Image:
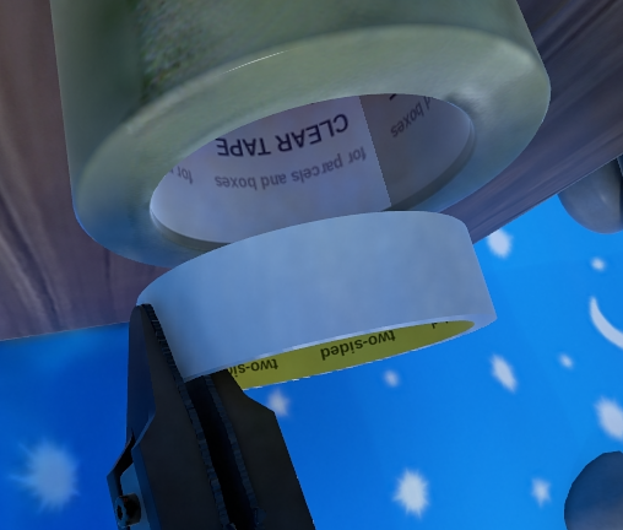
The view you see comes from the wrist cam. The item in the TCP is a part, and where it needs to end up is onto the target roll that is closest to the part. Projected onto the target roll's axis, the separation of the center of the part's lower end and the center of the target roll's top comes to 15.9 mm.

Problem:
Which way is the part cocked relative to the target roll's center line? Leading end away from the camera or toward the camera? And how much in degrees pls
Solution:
0 degrees

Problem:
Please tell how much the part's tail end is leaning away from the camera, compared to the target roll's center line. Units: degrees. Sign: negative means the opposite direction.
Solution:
0

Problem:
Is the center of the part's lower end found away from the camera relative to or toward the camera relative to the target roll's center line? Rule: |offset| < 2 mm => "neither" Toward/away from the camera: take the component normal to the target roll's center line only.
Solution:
Away

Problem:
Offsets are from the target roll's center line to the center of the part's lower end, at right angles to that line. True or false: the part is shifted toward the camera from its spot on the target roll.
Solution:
False

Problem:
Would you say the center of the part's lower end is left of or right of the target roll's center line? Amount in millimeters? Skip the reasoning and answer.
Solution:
Left, 8.2 mm

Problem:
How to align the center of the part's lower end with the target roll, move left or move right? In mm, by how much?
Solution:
Right, 8.2 mm
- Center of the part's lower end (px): [303, 280]
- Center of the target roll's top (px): [312, 195]
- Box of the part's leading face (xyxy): [136, 210, 467, 325]
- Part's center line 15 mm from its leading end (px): [315, 330]
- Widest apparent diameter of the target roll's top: 487 px
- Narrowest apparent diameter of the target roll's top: 206 px
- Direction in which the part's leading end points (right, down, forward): [-0.21, -0.94, 0.28]
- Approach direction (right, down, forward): [-0.21, -0.94, 0.28]
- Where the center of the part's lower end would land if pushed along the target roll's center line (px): [291, 230]
